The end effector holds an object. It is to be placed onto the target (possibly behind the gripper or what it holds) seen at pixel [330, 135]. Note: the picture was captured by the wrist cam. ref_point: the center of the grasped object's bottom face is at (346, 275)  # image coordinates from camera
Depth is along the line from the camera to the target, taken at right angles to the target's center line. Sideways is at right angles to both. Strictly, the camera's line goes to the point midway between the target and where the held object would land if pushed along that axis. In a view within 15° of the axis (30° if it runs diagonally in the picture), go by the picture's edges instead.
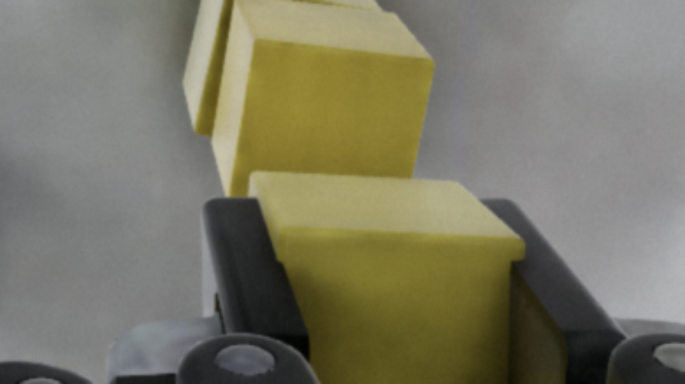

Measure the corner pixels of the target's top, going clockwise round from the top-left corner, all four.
(254, 38), (438, 60), (404, 230), (226, 208)

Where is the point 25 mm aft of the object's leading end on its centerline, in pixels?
(393, 349)

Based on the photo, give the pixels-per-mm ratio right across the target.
7.2

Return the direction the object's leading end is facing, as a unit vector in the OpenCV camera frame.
[0.02, -0.12, 0.99]

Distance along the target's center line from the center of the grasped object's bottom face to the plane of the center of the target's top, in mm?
28 mm

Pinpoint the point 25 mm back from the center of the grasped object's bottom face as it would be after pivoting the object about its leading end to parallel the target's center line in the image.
(390, 381)

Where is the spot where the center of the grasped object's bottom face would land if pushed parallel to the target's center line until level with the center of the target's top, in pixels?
(309, 187)

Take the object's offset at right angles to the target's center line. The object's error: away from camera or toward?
Away from the camera.

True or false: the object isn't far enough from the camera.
False

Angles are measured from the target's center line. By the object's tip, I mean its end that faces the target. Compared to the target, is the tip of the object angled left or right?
Left.

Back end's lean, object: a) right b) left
a

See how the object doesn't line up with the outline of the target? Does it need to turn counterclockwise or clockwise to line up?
clockwise

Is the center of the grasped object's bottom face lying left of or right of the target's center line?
Left

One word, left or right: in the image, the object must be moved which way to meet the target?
right

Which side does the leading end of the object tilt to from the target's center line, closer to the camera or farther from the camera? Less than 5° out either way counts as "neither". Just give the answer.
Farther

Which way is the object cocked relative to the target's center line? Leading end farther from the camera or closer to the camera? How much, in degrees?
Farther, 7°

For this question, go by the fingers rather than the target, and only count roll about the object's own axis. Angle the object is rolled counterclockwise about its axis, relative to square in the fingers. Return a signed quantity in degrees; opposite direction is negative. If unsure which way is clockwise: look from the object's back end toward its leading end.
-3

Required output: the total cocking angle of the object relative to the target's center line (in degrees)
8°
